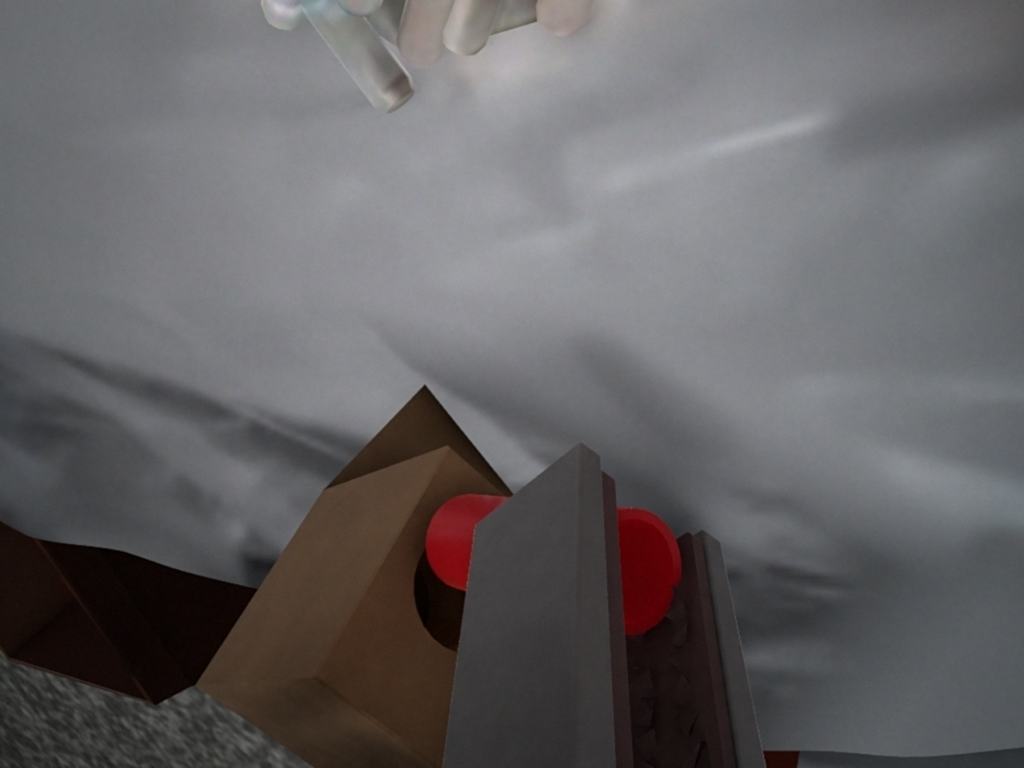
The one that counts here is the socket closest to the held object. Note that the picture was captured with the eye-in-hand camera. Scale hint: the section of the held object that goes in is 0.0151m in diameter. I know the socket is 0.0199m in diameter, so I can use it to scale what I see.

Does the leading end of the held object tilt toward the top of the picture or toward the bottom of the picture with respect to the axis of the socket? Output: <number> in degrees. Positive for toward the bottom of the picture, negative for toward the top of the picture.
-11

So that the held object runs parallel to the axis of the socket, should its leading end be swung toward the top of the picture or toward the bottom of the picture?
Down

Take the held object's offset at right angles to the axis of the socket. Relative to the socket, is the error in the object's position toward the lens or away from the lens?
Toward the lens

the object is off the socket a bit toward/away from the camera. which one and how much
toward, 1.6 mm

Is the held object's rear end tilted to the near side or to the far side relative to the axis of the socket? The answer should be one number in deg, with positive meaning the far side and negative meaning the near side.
-9

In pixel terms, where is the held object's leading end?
(465, 541)

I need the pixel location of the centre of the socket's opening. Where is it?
(466, 589)

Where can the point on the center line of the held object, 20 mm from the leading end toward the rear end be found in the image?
(530, 552)

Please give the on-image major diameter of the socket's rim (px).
126

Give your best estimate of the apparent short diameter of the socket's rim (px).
101

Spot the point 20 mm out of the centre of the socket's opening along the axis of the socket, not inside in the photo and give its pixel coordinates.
(543, 577)

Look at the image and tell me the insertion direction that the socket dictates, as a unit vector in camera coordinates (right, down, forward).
[-0.60, 0.24, 0.76]

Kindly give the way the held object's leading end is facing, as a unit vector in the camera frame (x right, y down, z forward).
[-0.50, 0.05, 0.86]

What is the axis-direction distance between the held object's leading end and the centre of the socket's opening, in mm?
4.6

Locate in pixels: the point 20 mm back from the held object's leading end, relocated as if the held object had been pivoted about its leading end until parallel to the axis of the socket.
(544, 523)

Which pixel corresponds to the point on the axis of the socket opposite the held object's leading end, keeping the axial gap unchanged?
(482, 587)

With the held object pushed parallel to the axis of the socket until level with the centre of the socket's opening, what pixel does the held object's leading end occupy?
(449, 544)
